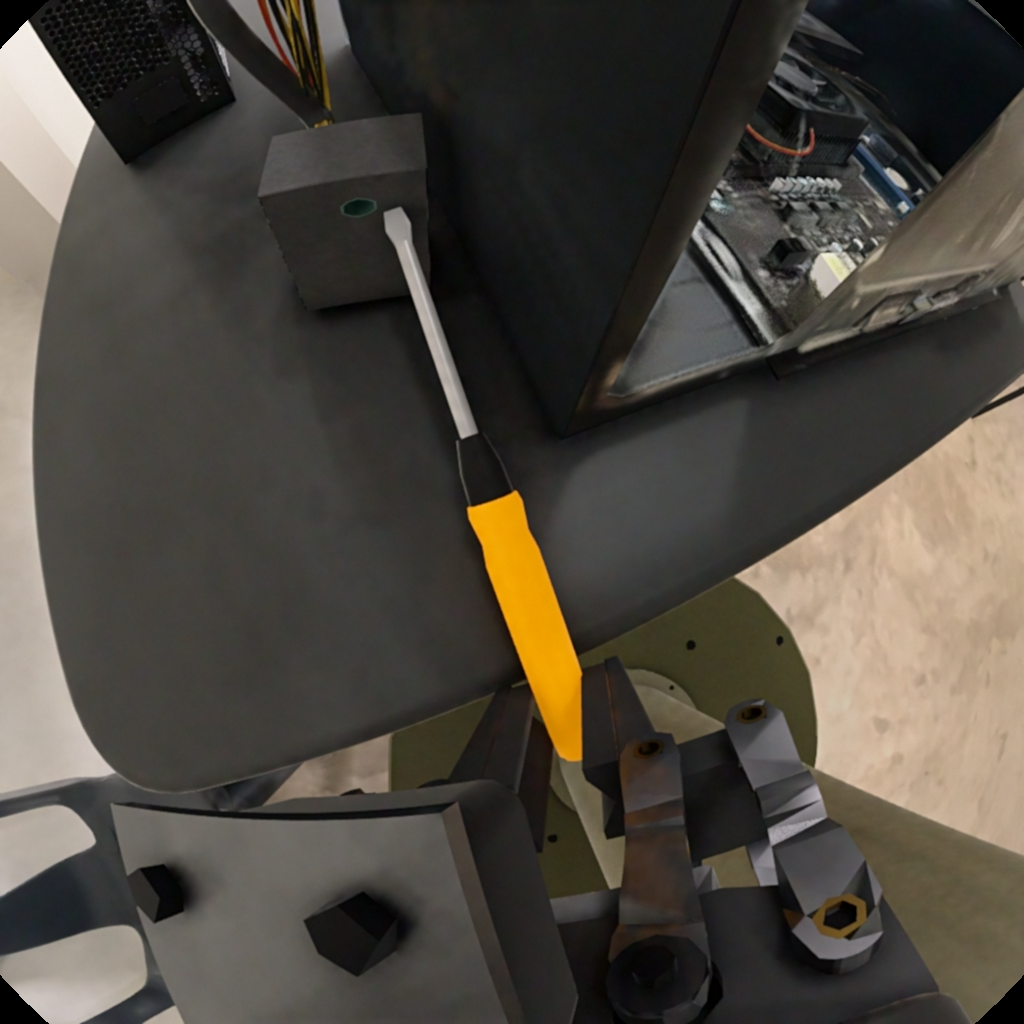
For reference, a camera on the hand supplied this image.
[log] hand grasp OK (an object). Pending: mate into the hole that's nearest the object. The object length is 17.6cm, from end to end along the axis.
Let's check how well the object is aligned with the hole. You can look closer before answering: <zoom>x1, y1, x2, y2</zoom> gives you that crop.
<zoom>310, 120, 500, 310</zoom>
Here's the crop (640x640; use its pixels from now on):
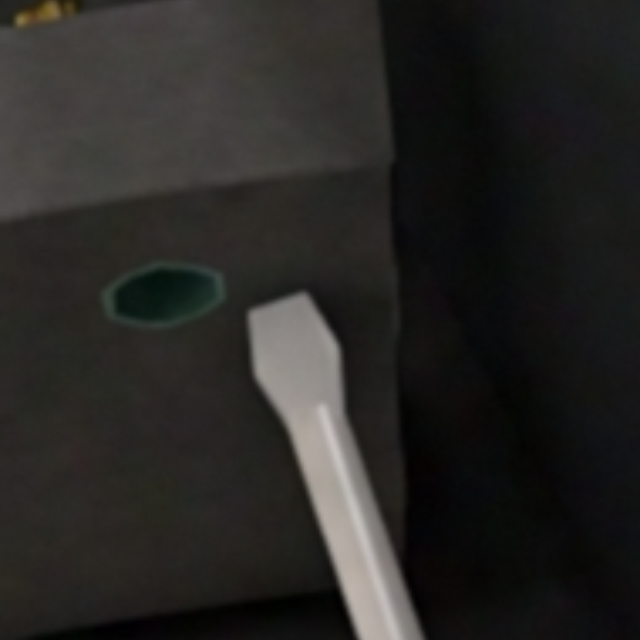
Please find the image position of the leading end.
(277, 304)
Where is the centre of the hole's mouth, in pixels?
(163, 295)
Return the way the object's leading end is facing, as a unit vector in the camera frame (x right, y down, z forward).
[-0.33, -0.94, -0.12]
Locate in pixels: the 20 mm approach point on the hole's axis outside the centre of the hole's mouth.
(161, 451)
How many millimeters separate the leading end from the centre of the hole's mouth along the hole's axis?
2.3 mm
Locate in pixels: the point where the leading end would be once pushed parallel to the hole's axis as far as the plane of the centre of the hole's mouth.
(277, 288)
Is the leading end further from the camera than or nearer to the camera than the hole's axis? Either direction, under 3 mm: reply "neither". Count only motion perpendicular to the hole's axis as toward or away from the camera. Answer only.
neither
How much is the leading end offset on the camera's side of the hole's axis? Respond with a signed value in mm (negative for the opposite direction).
0.0
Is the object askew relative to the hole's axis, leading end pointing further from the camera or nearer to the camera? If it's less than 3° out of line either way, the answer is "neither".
nearer
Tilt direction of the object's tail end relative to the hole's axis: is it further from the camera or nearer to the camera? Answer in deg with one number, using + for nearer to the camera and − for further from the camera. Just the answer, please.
-14
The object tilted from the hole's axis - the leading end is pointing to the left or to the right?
left
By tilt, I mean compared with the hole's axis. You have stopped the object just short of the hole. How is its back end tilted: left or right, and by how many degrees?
Right, 13°
